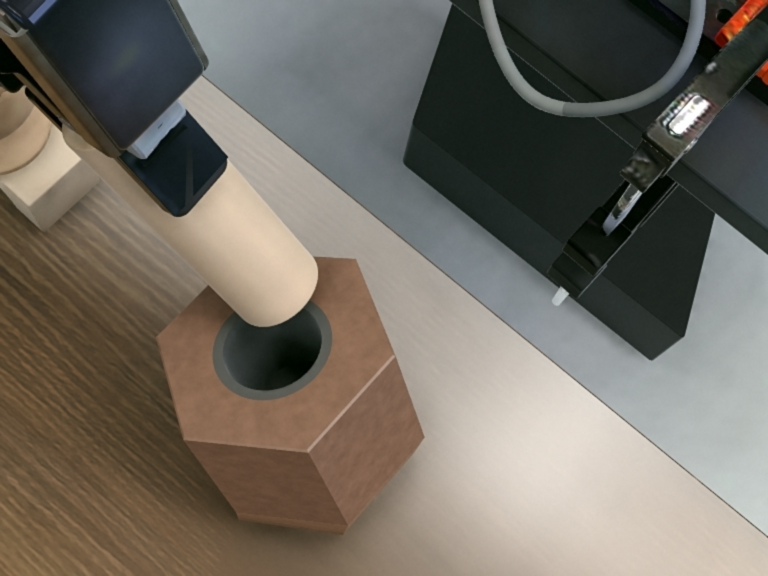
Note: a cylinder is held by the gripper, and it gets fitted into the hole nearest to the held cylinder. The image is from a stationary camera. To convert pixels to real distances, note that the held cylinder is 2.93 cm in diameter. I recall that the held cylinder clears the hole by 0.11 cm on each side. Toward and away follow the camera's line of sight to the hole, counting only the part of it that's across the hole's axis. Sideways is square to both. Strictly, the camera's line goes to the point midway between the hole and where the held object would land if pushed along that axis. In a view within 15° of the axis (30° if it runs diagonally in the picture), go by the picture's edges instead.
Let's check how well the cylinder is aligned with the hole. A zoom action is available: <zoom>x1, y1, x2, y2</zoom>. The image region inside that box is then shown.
<zoom>130, 160, 420, 450</zoom>
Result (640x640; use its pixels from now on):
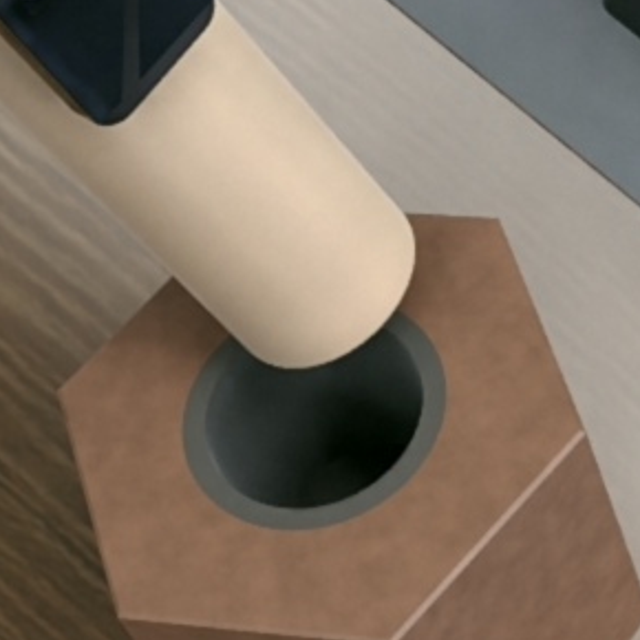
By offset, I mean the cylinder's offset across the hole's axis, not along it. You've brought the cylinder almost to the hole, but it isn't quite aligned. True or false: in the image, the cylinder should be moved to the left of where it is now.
True
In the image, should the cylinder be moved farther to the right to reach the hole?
No
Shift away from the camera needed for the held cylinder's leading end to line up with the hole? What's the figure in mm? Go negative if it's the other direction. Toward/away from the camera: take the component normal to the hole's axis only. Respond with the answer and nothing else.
-15.7
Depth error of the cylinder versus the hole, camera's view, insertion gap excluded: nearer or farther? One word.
farther
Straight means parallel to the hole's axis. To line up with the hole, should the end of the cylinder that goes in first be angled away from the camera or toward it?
away
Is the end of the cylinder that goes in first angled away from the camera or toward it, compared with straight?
toward
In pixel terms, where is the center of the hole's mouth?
[313, 409]
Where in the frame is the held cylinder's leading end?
[327, 283]
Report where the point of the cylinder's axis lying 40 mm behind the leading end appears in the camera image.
[176, 121]
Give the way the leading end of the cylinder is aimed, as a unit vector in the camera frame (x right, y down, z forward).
[0.44, 0.53, 0.72]
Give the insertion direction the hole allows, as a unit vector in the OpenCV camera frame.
[0.19, 0.54, 0.82]
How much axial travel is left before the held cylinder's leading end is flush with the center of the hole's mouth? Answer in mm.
4.1 mm
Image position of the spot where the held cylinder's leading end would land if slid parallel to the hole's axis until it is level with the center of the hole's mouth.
[334, 298]
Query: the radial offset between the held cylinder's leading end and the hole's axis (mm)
18.5 mm
